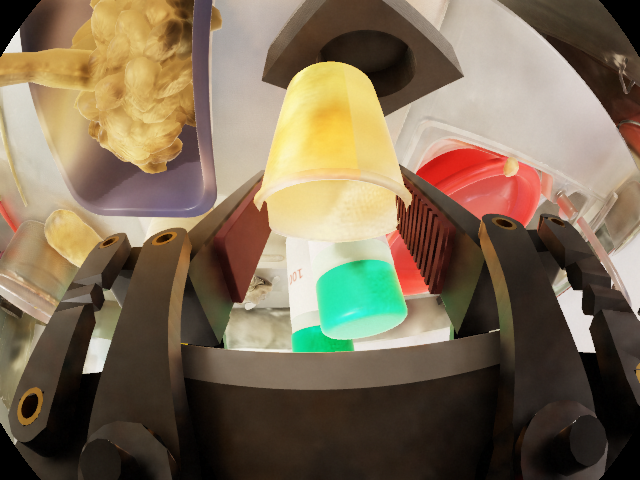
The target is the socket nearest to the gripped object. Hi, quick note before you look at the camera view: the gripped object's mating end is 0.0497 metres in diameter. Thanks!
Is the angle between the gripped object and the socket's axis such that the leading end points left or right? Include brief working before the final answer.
Leading end at (330, 95)
50 mm back along its center line: (332, 171)
If it were straight, that would be at (329, 181)
The difference has a component of 4.6 px right
At about 2.31 px/mm, that's 4.6 / 2.31 = 2.0 mm
Its rear end leans asin(2.0 / 50) = 2° that way, so its leading end points left
Answer: left
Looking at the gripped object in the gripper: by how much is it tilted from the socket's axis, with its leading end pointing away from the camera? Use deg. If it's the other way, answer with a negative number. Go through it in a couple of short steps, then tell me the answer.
If it were straight, the gripped object would be seen about 50° from end-on
It's seen about 39° from end-on
Its rear end leans 50 - 39 = 11° toward the camera, so its leading end points away from the camera
Answer: 11
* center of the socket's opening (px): (366, 68)
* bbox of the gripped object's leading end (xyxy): [287, 60, 373, 124]
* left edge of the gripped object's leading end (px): (288, 99)
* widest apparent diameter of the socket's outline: 101 px
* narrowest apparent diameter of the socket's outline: 68 px
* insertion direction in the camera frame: [0.03, -0.99, 0.13]
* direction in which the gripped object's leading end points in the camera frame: [0.01, -0.95, 0.31]
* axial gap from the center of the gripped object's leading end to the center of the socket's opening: 17.4 mm
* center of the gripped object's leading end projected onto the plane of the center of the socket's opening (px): (330, 73)
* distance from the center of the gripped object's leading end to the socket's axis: 20.0 mm
